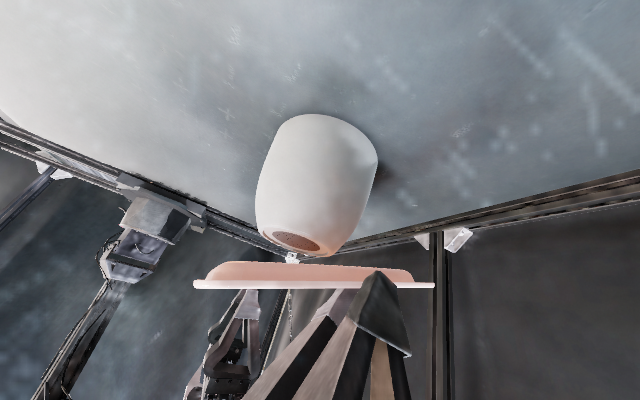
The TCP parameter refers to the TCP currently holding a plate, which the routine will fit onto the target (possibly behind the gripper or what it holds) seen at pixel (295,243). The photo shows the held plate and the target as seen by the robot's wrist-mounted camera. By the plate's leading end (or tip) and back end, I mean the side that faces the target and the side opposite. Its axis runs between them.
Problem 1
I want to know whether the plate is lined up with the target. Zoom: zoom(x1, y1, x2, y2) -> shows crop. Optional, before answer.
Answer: zoom(130, 80, 450, 400)
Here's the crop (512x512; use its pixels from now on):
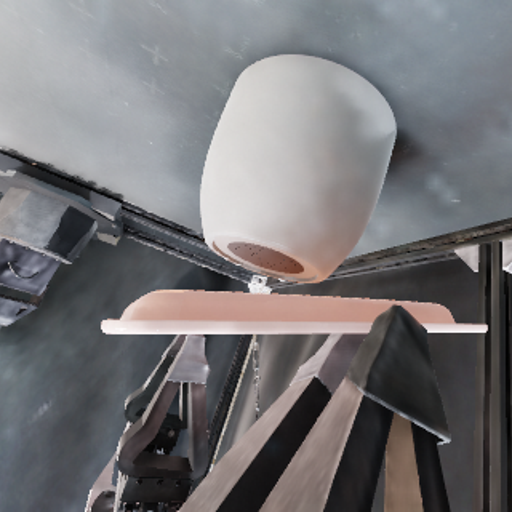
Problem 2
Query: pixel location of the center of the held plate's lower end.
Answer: (251, 306)
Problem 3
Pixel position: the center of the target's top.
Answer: (264, 261)
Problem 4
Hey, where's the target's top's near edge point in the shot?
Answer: (270, 244)
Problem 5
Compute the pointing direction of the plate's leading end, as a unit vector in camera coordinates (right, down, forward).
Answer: [0.01, -0.93, 0.37]
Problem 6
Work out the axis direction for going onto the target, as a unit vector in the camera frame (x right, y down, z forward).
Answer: [0.27, -0.85, 0.46]
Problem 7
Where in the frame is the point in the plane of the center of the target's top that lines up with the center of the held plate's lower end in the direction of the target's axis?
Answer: (264, 267)
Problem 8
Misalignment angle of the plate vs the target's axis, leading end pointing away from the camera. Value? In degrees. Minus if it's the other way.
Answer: -4
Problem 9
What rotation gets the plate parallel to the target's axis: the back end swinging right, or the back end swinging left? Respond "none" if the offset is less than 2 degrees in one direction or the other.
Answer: Left
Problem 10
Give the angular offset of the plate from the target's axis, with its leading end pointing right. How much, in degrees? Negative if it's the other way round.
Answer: -16
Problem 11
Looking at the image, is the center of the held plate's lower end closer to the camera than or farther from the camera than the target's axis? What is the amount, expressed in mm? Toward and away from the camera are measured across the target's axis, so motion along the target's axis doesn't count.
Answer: Can't tell exactly from this view: probably between 8 mm farther and 25 mm farther. I'd look again from closer, or from another side.
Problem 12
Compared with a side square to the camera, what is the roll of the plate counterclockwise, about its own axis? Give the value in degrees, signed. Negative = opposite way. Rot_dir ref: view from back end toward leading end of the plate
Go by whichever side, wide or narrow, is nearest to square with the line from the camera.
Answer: -20
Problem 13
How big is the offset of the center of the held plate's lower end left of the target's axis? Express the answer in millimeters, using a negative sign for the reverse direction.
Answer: -1
